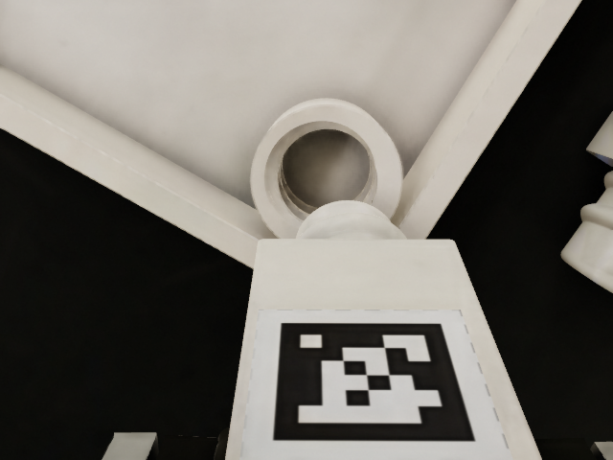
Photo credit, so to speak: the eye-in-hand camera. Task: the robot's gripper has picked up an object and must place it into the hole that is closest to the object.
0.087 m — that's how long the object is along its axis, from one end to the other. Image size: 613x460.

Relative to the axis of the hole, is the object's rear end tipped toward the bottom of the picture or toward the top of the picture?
Down

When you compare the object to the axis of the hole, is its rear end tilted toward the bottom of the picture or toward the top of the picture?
Down

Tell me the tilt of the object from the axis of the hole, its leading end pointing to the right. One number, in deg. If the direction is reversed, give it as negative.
-1

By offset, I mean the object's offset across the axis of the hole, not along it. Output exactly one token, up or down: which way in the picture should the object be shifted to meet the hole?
up

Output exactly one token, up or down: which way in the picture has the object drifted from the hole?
down

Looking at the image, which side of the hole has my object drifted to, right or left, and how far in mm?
Right, 5 mm

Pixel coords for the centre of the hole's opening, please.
[322, 177]

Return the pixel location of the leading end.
[346, 244]

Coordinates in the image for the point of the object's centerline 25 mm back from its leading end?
[353, 317]

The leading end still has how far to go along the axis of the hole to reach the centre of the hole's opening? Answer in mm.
Unclear when looking along the axis: about 4 to 19 mm. A look from the side would settle it.

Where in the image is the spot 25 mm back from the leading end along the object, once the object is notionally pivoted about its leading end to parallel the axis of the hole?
[352, 285]

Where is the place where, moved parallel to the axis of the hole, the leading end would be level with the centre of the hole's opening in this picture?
[343, 227]
